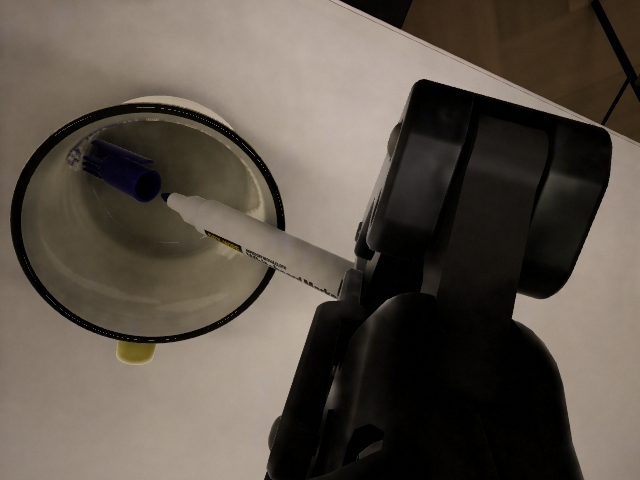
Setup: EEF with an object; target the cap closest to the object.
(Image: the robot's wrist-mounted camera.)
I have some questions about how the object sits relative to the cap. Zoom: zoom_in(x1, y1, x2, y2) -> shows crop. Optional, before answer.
zoom_in(110, 120, 210, 220)
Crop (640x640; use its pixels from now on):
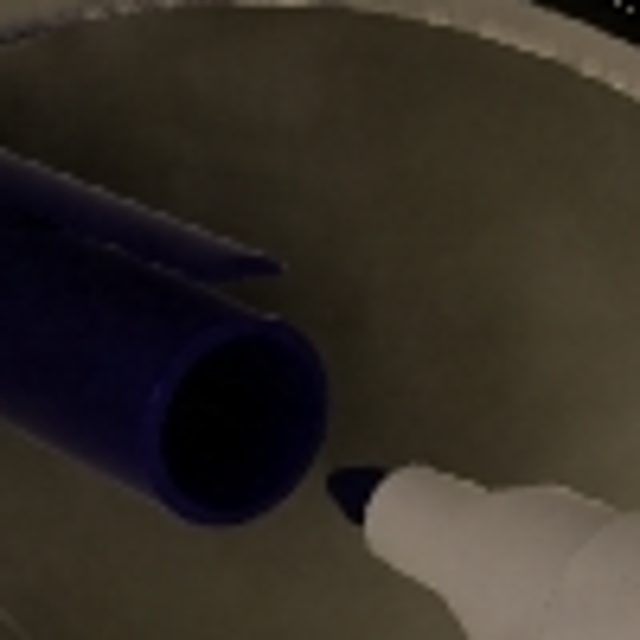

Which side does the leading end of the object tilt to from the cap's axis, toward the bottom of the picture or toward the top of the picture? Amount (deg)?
0°

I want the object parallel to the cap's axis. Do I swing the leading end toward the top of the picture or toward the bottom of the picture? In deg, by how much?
0°

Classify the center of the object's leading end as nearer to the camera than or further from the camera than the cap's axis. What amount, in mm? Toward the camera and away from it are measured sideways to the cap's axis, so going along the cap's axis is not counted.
2.6 mm further

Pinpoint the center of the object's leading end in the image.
(333, 479)

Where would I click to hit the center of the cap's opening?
(241, 423)

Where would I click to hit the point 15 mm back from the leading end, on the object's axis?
(482, 549)

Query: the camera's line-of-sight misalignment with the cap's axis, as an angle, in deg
43

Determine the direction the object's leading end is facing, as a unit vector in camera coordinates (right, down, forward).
[-0.83, -0.36, 0.42]

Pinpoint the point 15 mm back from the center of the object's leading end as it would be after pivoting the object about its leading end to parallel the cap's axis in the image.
(480, 550)

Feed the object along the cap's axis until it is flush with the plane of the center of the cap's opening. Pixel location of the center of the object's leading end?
(262, 445)
